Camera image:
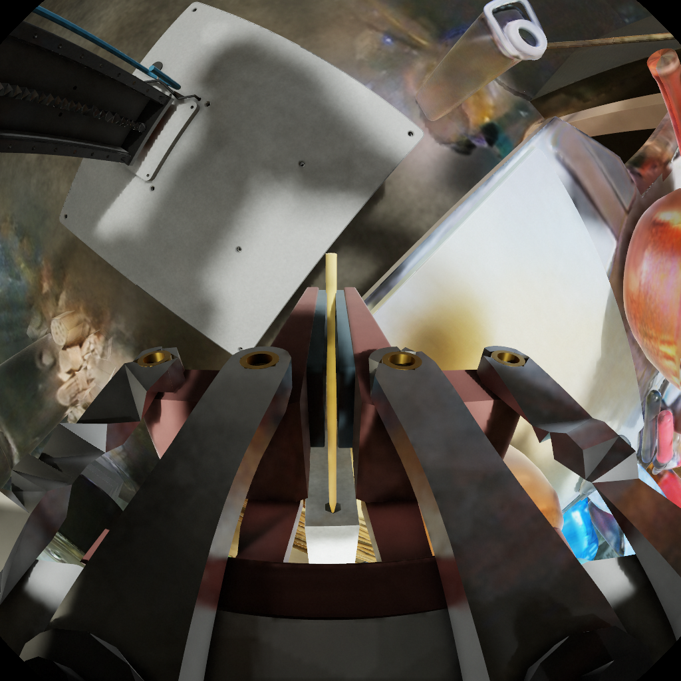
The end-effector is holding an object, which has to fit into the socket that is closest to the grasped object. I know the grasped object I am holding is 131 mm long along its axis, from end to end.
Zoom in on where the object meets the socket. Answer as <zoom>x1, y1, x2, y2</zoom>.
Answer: <zoom>290, 460, 390, 560</zoom>
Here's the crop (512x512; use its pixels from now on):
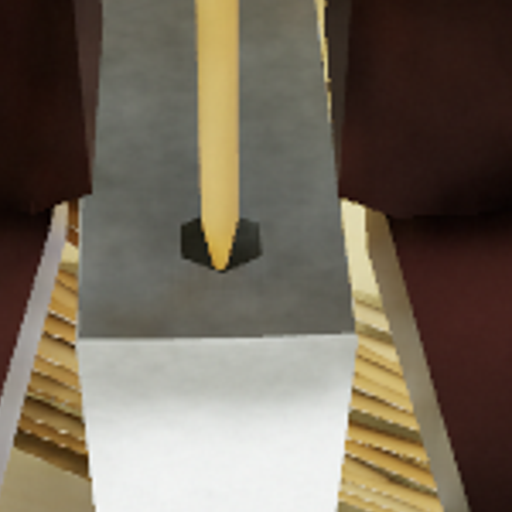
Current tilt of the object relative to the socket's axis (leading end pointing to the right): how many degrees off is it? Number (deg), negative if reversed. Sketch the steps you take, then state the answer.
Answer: Leading end at (220,264)
30 mm back along its center line: (218,80)
If it were straight, that would be at (222,82)
The difference has a component of 3.9 px to the left
At about 10.72 px/mm, that's 3.9 / 10.72 = 0.4 mm
Its rear end leans asin(0.4 / 30) = 1° that way, so its leading end points to the right
So: 1
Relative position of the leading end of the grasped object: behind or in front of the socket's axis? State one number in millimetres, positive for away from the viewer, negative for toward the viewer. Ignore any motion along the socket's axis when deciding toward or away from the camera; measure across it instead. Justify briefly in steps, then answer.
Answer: Leading end at (220,264), socket at (220,240)
Gap along the axis ≈ 2.4 mm
Pushed straight in, it lands at (220,276)
Its miss has a component of 35.7 px toward the viewer
Scale that way ≈ 7.17 px/mm
Offset = 35.7 / 7.17 = 5.0 mm
So: -5.0
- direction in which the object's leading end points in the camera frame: [-0.01, 0.92, 0.38]
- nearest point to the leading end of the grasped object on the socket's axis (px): (220,228)
